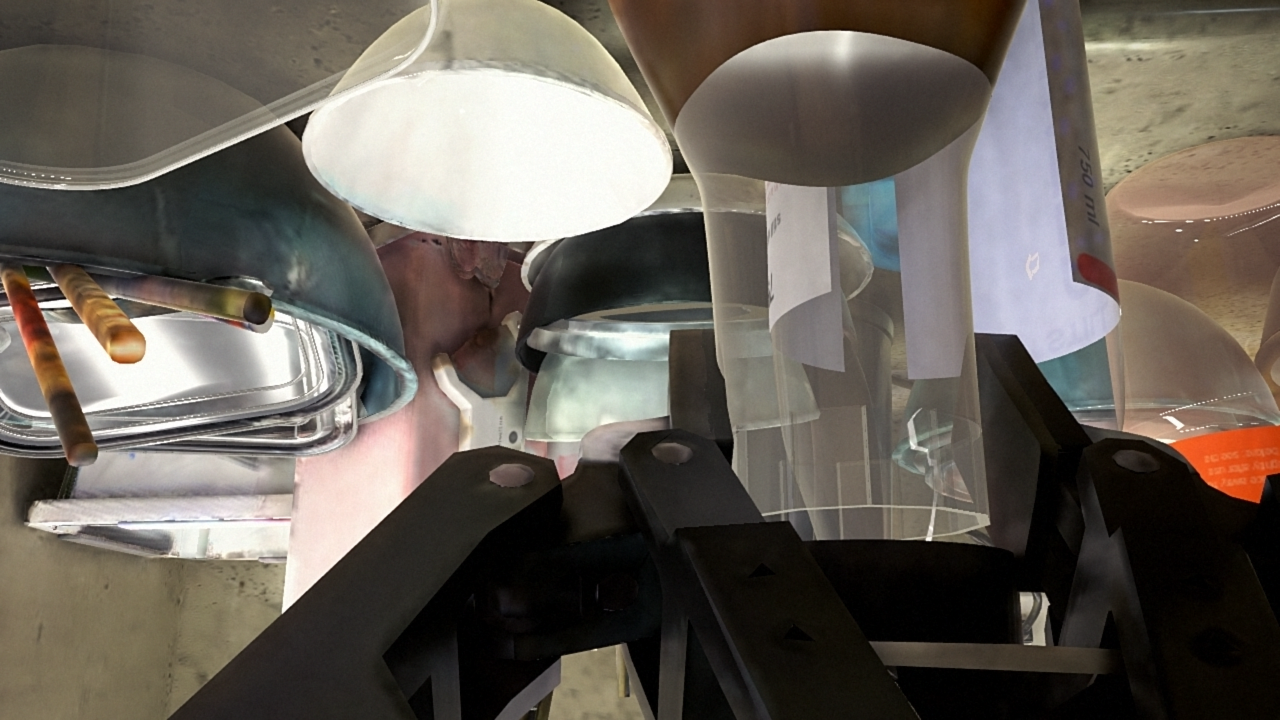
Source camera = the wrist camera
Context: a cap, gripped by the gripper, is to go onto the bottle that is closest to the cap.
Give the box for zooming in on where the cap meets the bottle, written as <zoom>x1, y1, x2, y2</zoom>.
<zoom>570, 210, 1080, 720</zoom>
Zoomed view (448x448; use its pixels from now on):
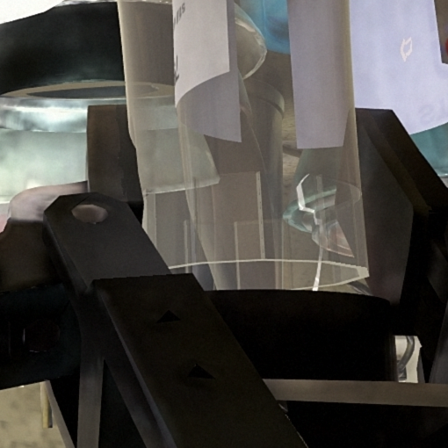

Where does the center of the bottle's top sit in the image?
(249, 277)

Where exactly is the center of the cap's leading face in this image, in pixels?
(253, 304)

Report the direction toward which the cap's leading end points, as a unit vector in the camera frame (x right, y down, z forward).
[0.02, -0.96, 0.27]

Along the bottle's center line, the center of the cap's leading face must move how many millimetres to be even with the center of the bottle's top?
3.6 mm

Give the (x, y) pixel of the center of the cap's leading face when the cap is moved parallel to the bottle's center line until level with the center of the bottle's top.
(252, 281)

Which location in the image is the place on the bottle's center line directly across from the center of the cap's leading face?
(250, 301)

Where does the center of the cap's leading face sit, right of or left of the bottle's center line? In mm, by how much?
right, 0.5 mm

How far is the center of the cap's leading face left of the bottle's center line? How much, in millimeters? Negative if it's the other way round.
-0.5

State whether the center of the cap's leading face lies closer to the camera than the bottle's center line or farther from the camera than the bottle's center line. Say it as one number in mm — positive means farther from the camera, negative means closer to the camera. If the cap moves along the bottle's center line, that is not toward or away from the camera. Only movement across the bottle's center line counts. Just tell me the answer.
4.5

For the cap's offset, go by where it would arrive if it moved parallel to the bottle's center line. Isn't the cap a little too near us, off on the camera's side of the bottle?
No

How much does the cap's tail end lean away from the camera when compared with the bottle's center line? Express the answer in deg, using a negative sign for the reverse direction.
1

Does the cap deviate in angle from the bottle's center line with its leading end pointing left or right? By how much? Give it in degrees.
right, 1°
